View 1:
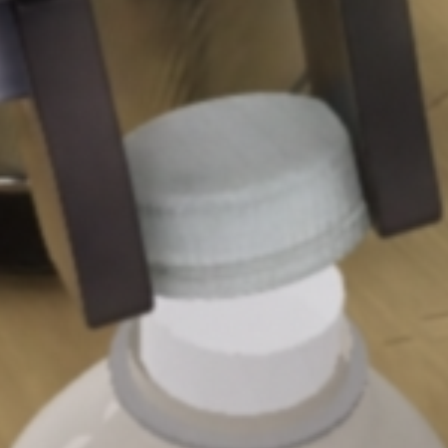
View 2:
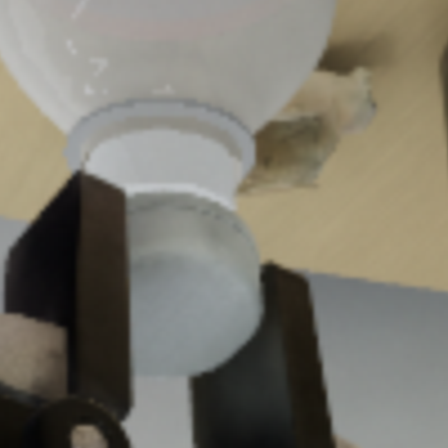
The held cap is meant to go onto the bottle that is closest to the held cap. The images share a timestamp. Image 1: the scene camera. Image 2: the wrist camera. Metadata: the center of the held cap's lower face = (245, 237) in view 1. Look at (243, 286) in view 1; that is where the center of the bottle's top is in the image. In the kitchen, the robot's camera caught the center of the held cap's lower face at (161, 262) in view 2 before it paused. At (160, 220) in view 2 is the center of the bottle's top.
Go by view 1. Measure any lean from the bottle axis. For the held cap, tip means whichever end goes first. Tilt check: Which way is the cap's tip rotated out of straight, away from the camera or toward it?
The tip is rotated 13.3° toward the camera.
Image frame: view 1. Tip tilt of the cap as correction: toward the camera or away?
As correction, the tip should be tilted 13.3° away from the camera.
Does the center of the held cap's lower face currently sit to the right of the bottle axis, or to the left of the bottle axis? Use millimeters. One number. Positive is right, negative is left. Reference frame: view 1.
-0.1
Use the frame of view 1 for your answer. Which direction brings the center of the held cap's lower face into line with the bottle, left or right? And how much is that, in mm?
right, 0.1 mm
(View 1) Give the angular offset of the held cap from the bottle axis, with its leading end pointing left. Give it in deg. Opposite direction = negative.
-13.6
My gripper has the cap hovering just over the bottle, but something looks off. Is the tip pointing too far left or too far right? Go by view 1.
Too far right.
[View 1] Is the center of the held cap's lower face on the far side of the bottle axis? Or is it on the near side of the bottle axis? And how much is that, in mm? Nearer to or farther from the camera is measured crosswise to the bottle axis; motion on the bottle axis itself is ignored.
far side, 0.1 mm
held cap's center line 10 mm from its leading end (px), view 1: (226, 154)
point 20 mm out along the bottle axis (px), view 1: (250, 142)
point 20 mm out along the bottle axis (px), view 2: (162, 346)
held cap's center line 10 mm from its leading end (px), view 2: (165, 313)
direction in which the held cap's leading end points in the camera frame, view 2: [-0.17, -0.55, 0.82]
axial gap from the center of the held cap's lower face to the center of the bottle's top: 7.0 mm
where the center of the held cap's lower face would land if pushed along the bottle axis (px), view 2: (160, 219)
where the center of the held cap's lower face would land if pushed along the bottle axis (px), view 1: (242, 285)
